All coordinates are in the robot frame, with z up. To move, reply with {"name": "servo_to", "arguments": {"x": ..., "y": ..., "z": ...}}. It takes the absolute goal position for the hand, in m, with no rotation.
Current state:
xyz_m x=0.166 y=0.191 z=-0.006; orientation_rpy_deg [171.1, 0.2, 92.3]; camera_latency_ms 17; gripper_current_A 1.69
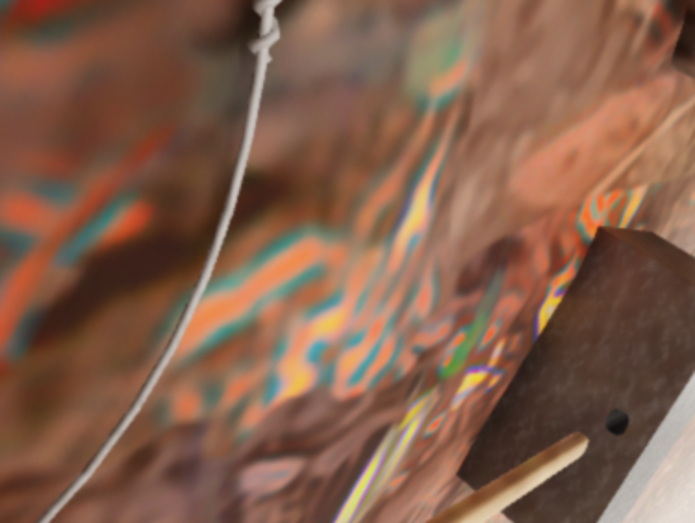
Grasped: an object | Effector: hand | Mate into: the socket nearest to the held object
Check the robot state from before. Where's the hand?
x=0.166 y=0.191 z=-0.006
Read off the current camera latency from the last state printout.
17 ms
